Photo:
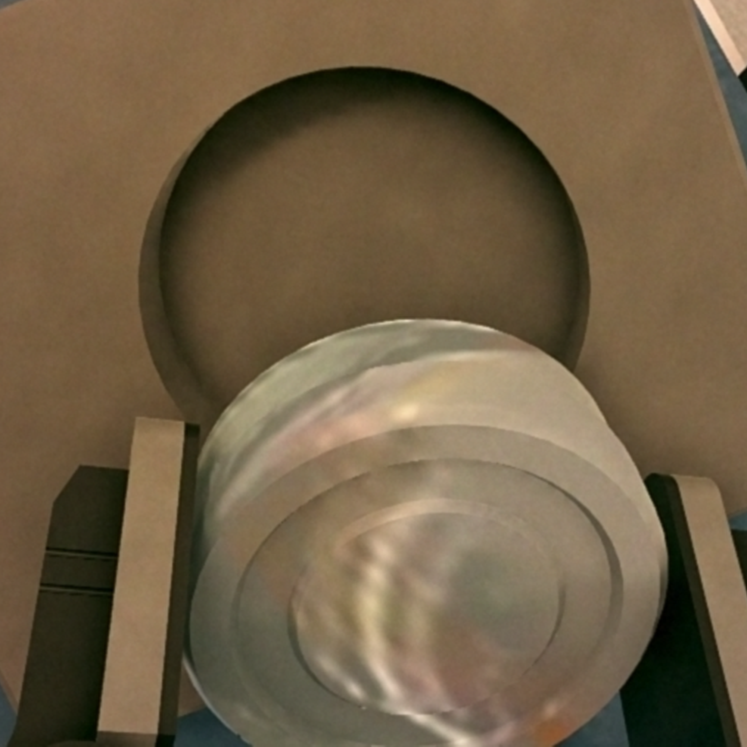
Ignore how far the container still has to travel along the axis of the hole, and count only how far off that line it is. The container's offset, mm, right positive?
7.4 mm

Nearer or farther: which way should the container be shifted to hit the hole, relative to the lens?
Nearer

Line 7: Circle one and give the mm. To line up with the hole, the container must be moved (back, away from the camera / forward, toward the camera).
Forward, toward the camera, 20.5 mm

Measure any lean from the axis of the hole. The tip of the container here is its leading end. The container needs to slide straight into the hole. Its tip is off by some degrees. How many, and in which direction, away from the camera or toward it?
14 degrees, toward the camera.

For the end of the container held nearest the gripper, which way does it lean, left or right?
right

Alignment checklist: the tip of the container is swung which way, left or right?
left

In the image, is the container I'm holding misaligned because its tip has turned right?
No
